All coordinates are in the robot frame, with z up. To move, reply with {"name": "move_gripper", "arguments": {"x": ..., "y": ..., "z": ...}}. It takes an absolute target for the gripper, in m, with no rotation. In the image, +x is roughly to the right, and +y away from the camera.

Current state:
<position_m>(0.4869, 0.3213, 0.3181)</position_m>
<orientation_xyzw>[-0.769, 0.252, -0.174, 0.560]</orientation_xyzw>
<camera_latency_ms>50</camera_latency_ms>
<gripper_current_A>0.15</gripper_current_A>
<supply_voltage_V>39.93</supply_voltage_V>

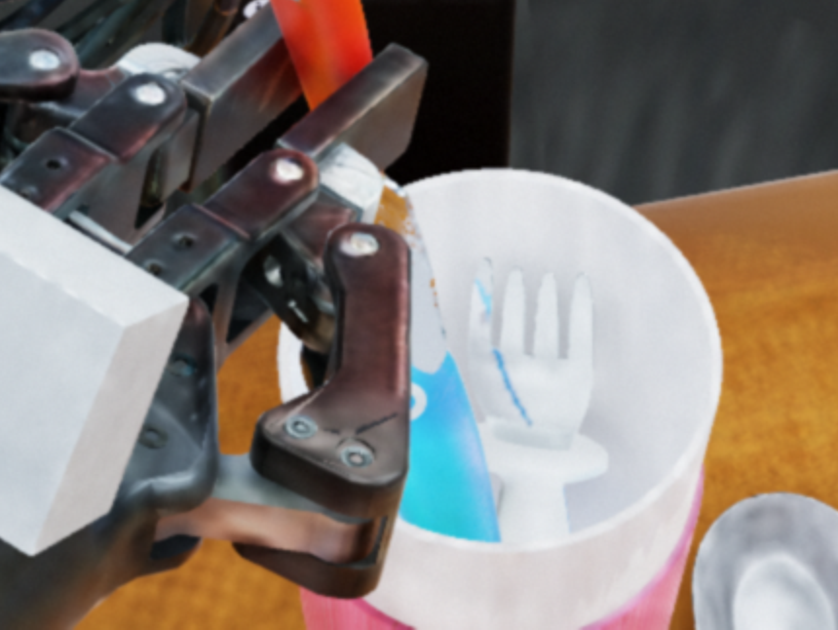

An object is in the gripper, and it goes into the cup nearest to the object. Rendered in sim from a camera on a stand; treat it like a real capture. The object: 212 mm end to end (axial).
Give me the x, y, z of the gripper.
(0.4869, 0.3213, 0.3181)

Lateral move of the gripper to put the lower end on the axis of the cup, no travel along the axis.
{"name": "move_gripper", "arguments": {"x": 0.5027, "y": 0.3256, "z": 0.3181}}
